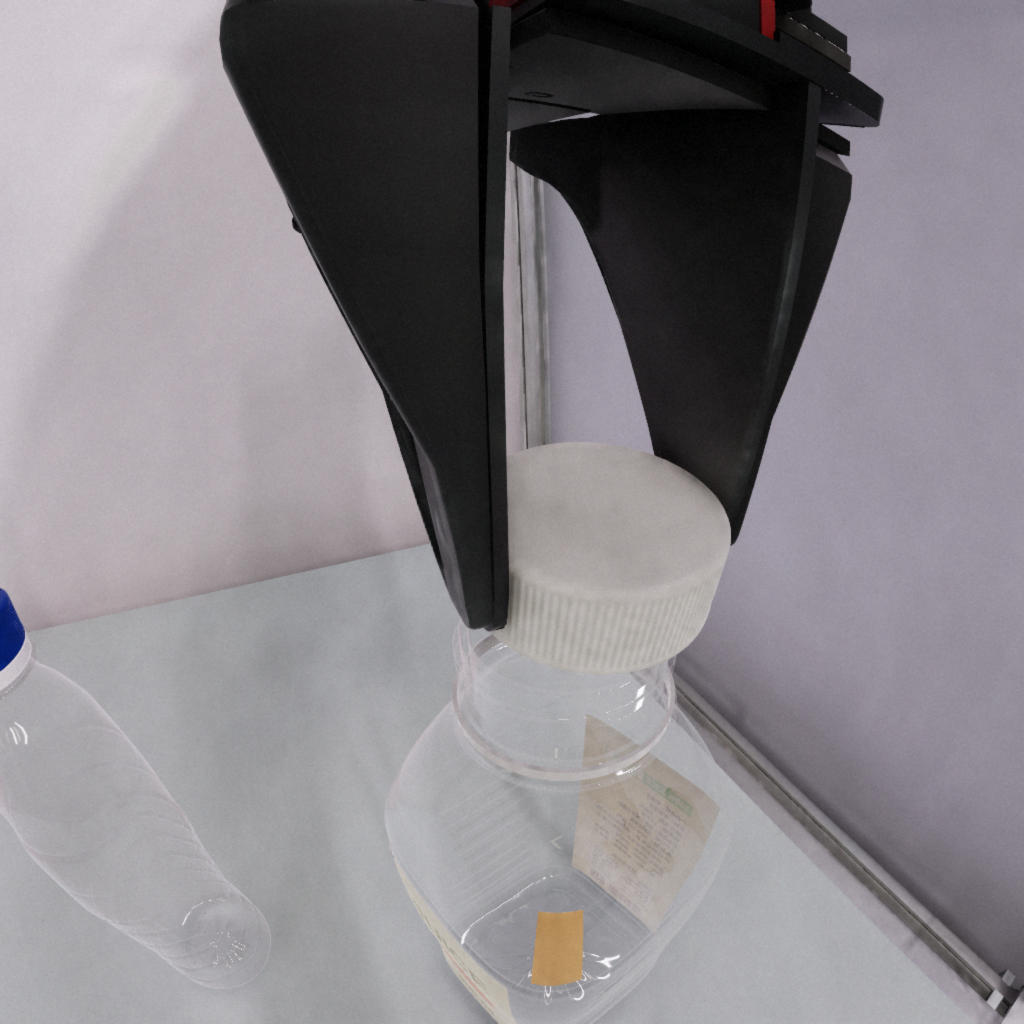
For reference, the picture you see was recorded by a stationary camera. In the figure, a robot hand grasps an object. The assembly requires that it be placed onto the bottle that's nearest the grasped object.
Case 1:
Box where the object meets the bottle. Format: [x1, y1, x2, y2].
[350, 340, 750, 740]
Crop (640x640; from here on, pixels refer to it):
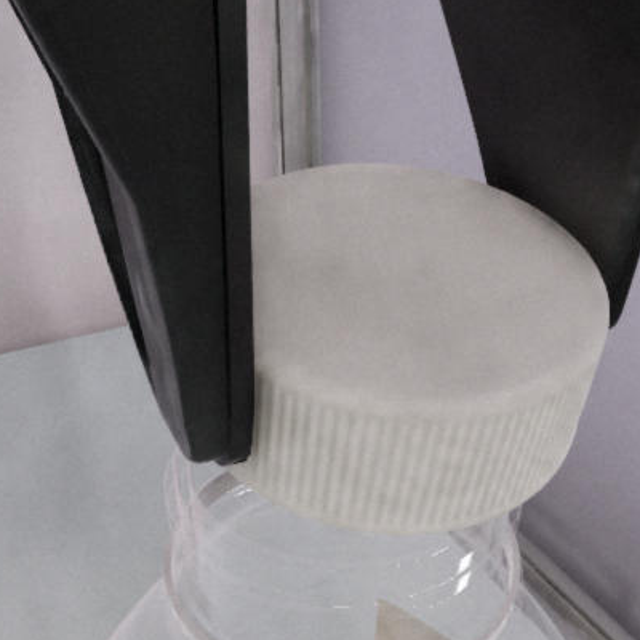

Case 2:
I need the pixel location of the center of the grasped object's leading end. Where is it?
[384, 378]

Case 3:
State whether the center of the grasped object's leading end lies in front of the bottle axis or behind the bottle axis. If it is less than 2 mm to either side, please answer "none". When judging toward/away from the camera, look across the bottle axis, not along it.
Behind

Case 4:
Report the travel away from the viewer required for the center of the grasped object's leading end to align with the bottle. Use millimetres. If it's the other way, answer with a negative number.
-4.6

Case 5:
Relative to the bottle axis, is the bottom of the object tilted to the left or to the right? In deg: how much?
5 degrees left

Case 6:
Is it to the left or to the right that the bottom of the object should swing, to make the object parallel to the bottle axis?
Right

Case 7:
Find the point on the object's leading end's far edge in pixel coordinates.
[385, 268]

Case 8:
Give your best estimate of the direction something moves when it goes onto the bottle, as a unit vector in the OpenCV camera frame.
[0.04, 0.90, 0.42]

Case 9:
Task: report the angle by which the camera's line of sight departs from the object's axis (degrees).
49

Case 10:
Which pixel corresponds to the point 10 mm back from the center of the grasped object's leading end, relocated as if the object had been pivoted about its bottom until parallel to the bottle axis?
[387, 296]

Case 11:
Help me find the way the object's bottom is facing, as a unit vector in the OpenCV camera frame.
[-0.02, 0.82, 0.57]

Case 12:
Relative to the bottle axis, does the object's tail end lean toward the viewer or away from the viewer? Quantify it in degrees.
9 degrees toward

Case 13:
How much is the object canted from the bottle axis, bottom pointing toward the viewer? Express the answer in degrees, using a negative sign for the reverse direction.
-9

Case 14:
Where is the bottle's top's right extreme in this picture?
[517, 450]

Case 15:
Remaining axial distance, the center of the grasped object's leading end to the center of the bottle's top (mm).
6.0 mm

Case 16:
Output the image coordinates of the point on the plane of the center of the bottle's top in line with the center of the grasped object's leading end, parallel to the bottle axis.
[382, 423]

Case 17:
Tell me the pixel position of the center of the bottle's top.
[345, 447]

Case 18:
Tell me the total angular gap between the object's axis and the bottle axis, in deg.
10
